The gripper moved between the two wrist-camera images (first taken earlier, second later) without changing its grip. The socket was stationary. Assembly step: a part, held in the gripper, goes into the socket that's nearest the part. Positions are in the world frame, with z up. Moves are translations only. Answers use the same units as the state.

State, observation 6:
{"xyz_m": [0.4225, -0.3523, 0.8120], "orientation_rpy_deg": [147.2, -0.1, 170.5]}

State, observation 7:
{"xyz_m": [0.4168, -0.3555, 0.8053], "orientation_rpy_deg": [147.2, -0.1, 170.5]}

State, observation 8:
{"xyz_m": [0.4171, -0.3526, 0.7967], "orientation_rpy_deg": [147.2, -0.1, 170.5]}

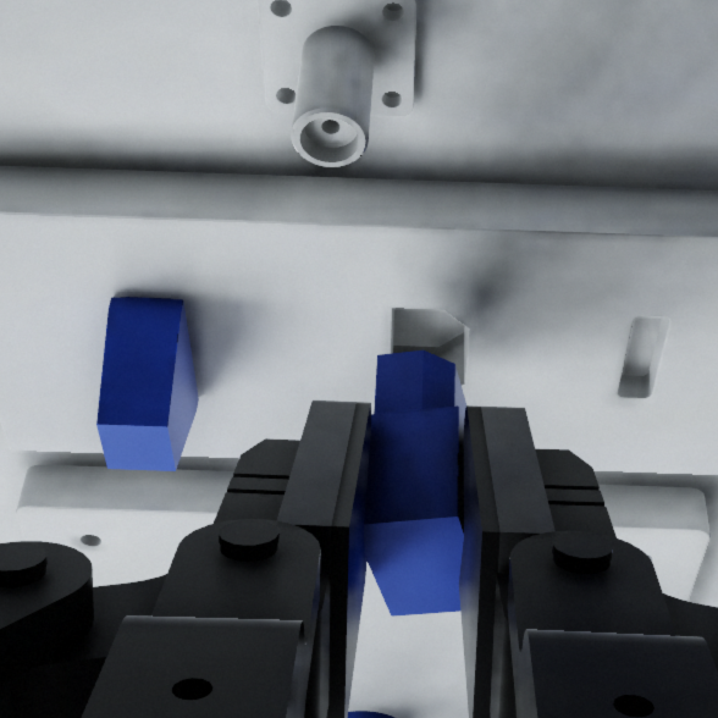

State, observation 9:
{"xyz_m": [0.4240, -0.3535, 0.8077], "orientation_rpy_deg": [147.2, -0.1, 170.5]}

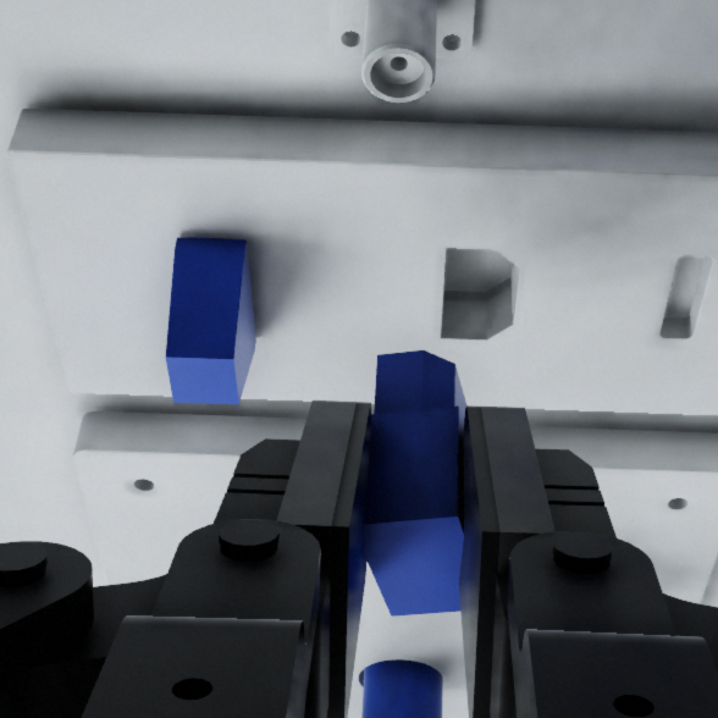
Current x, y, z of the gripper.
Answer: [0.4240, -0.3535, 0.8077]
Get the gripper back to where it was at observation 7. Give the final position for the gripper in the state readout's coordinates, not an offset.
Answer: [0.4168, -0.3555, 0.8053]
